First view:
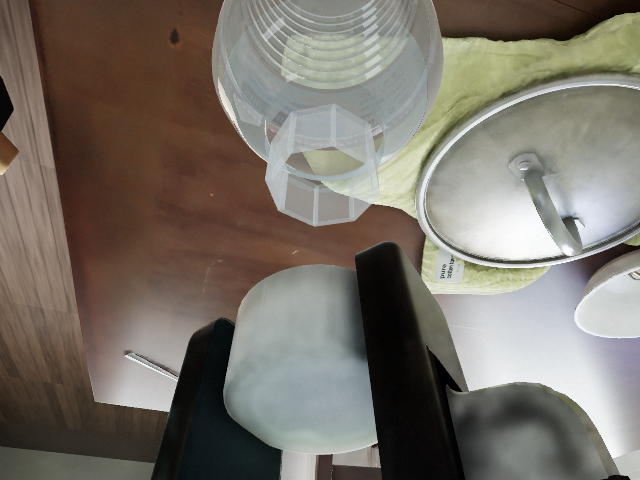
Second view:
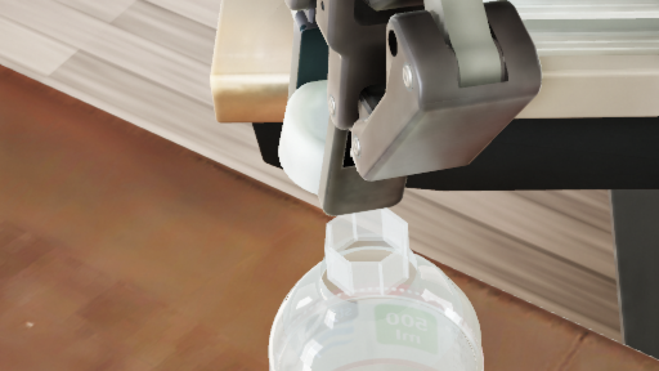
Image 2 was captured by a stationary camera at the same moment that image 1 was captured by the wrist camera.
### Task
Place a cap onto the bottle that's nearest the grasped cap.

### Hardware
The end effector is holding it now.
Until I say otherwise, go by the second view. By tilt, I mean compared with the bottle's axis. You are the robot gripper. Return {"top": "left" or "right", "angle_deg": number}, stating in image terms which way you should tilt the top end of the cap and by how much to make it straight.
{"top": "left", "angle_deg": 11}
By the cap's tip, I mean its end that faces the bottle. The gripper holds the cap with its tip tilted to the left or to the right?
The tip is tilted to the left.
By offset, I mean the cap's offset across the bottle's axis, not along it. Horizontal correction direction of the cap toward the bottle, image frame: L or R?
R
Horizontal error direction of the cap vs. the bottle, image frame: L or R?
L
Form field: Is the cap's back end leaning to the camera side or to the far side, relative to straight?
The back end leans 5° to the camera side.
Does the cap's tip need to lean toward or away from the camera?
It needs to lean toward the camera.
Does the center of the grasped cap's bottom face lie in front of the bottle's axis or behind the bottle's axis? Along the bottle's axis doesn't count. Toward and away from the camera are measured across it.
behind
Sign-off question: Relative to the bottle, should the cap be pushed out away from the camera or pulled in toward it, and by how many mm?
In toward the camera, 2.7 mm
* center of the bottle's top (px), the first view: (323, 187)
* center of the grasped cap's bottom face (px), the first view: (319, 326)
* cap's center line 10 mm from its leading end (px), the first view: (319, 372)
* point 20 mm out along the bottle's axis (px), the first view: (321, 261)
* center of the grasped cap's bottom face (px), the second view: (333, 156)
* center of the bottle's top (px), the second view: (366, 235)
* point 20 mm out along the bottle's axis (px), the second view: (362, 184)
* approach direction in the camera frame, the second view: [0.07, 0.71, 0.70]
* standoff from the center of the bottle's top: 28.9 mm
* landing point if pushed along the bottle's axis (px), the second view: (340, 231)
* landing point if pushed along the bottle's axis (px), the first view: (322, 212)
